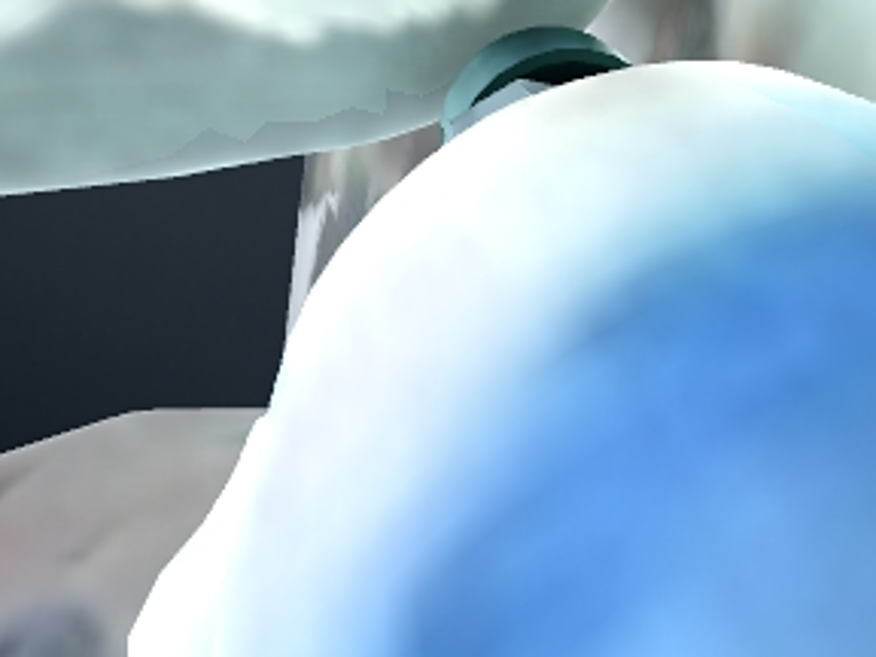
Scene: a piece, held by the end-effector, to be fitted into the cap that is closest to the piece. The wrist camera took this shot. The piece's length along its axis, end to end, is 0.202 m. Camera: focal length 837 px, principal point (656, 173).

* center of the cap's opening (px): (567, 158)
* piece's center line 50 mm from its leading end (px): (649, 387)
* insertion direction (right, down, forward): [-0.36, -0.39, 0.85]
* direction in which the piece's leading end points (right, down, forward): [-0.35, -0.40, 0.85]
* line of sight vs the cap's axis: 28°
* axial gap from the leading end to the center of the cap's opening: 3 mm
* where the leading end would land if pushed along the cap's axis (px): (527, 164)
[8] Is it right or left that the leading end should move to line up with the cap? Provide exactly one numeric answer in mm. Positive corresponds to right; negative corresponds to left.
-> 6
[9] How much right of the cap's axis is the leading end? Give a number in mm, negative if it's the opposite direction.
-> -6
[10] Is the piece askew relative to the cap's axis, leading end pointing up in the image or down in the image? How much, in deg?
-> up, 1°
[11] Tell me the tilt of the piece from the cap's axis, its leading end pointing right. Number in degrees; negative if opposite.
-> 1
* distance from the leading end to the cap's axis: 6 mm
